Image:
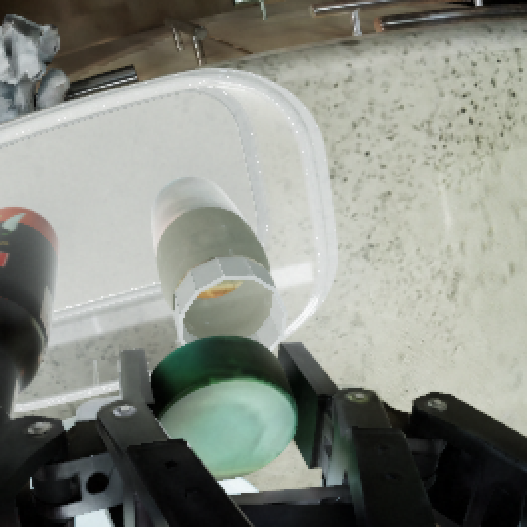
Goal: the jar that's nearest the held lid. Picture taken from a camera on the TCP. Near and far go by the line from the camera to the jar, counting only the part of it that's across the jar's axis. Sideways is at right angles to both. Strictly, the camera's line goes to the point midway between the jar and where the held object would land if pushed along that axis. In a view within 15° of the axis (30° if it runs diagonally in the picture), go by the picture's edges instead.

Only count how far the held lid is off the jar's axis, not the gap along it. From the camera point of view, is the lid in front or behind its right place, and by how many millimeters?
Behind, 1.5 mm
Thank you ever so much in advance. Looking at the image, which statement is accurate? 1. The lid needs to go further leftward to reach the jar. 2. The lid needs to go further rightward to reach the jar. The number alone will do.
2
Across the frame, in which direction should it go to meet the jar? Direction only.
right
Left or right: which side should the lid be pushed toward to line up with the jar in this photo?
right
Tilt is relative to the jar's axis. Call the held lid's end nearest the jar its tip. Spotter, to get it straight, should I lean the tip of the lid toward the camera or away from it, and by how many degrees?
Away from the camera, 2.8°
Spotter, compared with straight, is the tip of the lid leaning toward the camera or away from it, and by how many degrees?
Toward the camera, 2.8°
